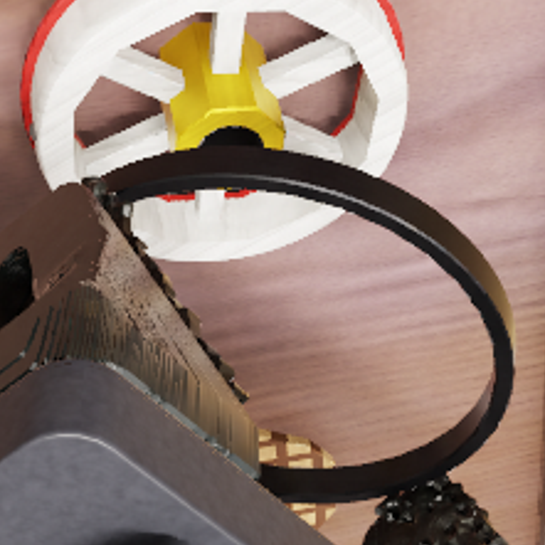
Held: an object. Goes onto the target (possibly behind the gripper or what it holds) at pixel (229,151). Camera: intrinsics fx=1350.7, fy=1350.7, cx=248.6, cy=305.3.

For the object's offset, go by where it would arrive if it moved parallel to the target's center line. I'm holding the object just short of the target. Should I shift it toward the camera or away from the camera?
I should shift it away from the camera.
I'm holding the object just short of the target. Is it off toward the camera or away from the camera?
It's off toward the camera.
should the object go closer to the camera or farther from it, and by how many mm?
farther from the camera, 6 mm
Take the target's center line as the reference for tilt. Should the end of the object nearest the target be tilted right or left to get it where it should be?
left
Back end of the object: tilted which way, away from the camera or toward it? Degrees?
Toward the camera, 5°
